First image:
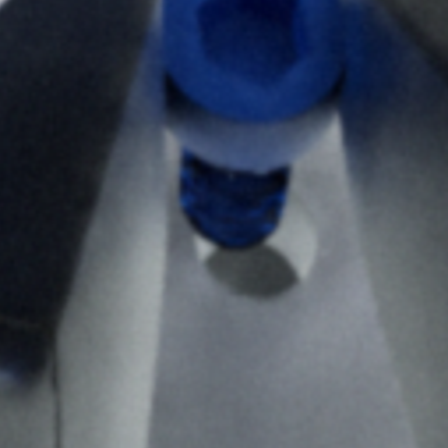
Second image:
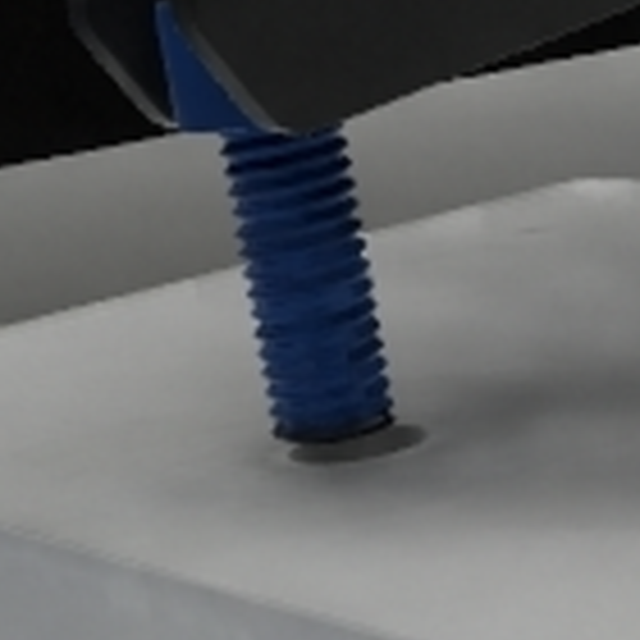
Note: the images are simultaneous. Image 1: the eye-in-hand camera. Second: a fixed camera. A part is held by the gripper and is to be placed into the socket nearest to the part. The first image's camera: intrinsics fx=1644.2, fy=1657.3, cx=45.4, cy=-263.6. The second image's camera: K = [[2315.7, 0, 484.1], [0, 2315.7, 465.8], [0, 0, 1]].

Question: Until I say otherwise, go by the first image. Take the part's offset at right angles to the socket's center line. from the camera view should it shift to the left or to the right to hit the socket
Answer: to the right
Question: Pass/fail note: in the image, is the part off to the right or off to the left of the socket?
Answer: Off to the left
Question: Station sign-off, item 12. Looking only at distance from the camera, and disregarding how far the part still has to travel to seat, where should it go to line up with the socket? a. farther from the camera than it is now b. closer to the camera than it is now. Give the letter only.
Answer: b
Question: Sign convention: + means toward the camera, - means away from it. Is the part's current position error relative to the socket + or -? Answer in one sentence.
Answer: The error is -.
